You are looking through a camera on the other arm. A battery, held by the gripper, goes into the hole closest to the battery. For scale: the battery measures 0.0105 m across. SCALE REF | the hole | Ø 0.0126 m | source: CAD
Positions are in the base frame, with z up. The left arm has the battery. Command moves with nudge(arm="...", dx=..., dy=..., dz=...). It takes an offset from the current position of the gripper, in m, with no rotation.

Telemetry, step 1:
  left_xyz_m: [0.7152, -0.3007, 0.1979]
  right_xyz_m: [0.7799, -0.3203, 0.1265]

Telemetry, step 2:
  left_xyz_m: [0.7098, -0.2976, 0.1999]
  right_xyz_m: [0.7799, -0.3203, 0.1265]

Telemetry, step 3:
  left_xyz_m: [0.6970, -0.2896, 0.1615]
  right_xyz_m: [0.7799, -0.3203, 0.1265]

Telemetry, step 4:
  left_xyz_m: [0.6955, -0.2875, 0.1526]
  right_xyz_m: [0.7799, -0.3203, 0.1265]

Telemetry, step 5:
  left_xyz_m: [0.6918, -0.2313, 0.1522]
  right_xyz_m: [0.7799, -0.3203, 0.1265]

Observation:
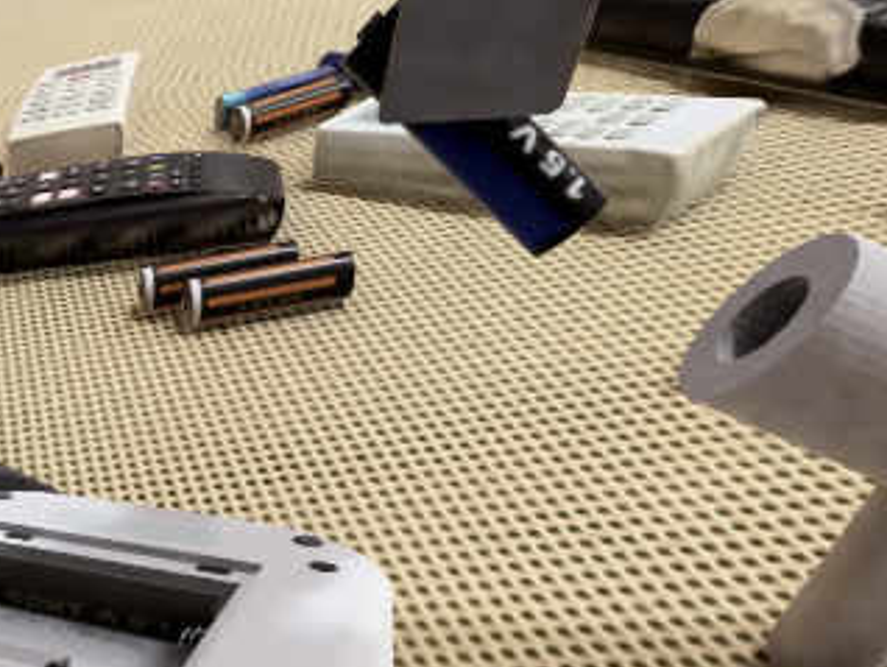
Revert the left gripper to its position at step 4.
nudge(arm="left", dx=0.0037, dy=-0.0562, dz=0.0004)
